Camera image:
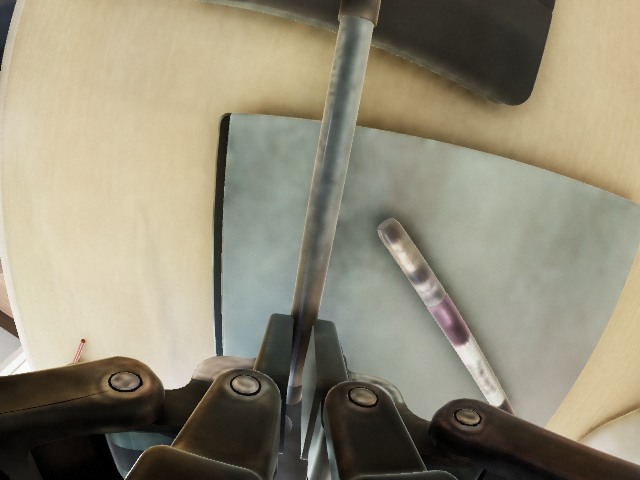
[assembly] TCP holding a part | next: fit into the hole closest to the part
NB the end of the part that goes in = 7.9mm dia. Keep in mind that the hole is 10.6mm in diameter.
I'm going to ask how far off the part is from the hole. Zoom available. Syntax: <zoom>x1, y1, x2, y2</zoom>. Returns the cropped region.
<zoom>230, 330, 370, 470</zoom>
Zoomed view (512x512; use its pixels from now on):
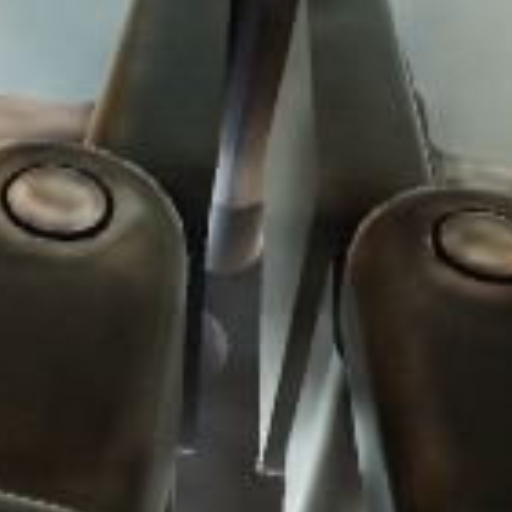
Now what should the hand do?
Tilt the part's tail end 11 degrees left and 13 degrees toward the camera, pivoting on its leading end. Move the part 5.6 mm left and 2.3 mm toward the camera. Then push it straight in.
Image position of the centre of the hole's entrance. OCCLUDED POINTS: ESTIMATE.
(177, 346)
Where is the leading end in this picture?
(218, 248)
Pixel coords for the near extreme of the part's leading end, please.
(225, 280)
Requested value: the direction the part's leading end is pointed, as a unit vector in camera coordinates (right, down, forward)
[-0.17, 0.92, 0.35]
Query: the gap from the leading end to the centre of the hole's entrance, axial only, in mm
18.7 mm
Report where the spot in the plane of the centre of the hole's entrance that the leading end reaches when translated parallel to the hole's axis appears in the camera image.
(226, 321)
